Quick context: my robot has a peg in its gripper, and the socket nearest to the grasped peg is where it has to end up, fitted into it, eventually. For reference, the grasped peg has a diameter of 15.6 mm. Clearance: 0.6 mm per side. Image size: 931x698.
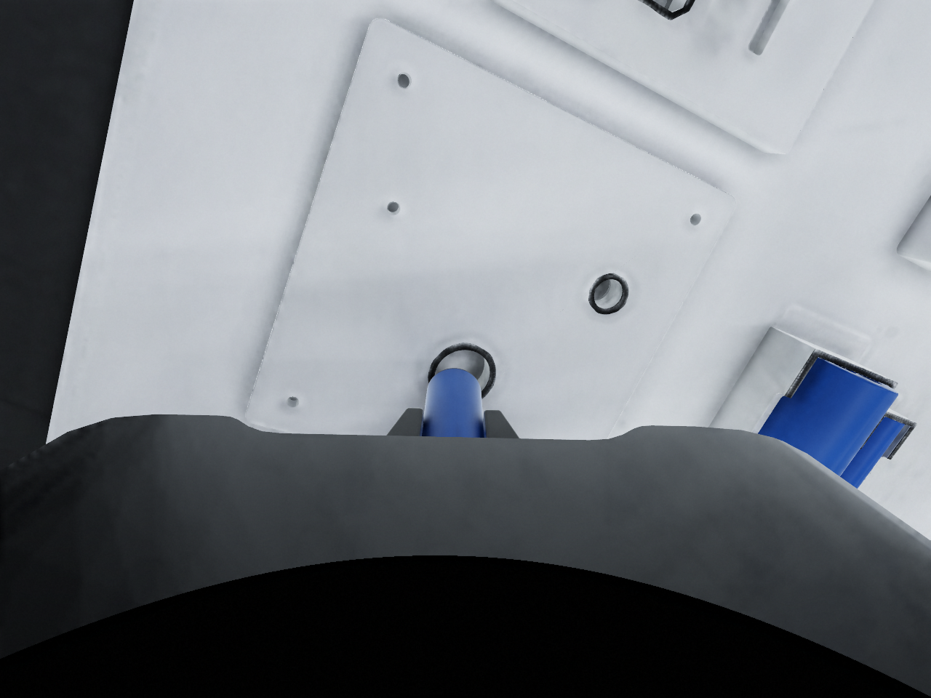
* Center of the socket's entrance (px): (462, 376)
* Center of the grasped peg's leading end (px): (454, 392)
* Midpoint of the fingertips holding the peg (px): (449, 424)
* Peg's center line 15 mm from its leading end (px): (453, 417)
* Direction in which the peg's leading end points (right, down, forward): [-0.01, -0.37, 0.93]
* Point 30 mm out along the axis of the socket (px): (485, 427)
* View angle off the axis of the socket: 27.9 deg
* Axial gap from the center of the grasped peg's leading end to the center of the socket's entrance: 6 mm
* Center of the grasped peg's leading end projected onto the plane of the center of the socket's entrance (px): (450, 383)
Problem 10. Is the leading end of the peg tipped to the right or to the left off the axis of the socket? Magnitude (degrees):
9.6 deg right
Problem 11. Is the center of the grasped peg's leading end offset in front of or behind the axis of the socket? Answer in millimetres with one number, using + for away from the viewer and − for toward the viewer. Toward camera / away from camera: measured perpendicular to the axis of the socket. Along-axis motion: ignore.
1
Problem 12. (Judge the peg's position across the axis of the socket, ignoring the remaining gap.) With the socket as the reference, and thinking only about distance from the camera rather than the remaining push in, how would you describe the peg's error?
Further from the camera than the target
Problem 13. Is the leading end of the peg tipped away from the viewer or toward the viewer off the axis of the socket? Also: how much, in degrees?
5.0 deg away
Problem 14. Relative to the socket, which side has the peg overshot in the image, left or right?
Left
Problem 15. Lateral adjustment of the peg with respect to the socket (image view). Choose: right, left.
Right
